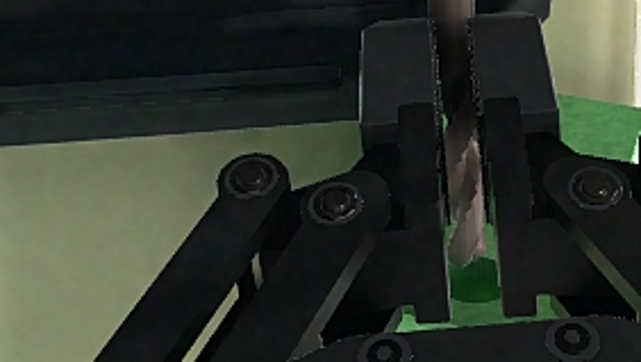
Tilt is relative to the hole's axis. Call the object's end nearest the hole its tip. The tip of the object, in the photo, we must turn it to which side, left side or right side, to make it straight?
left

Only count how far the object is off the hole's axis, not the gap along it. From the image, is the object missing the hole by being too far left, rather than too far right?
Yes

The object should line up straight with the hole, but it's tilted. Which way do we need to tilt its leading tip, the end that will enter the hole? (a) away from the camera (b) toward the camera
b

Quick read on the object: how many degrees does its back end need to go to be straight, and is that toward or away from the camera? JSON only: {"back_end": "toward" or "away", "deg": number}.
{"back_end": "away", "deg": 9}

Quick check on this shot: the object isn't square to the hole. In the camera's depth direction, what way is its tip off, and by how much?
Away from the camera, 9°
